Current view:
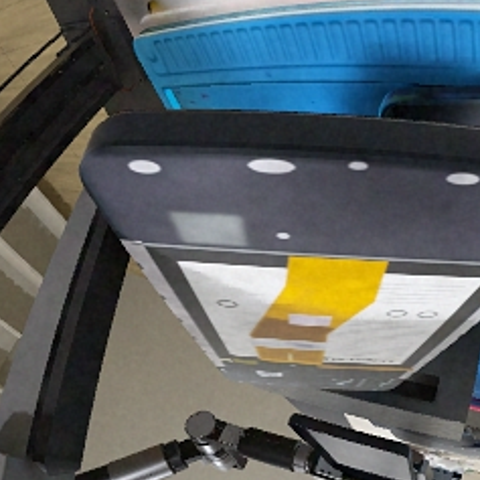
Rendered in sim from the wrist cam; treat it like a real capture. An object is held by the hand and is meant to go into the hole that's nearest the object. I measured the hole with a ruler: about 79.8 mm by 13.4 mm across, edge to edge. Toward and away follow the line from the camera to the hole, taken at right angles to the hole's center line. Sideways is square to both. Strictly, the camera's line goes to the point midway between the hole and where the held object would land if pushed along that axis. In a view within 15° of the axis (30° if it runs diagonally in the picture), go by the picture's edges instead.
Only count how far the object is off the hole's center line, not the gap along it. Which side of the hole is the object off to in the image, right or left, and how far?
Left, 21.3 mm
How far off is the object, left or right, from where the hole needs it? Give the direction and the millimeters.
21.3 mm left
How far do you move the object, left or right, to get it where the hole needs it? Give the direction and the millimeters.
21.3 mm right
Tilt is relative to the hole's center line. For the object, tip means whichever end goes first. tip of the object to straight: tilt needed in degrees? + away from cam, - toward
-17.0°
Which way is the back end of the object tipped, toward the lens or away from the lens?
Toward the lens
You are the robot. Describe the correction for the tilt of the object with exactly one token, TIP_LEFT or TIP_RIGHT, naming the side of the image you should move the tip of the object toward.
TIP_RIGHT
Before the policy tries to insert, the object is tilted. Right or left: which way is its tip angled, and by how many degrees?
Left, 9.4 degrees
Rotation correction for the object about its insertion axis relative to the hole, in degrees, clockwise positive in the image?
+16.5
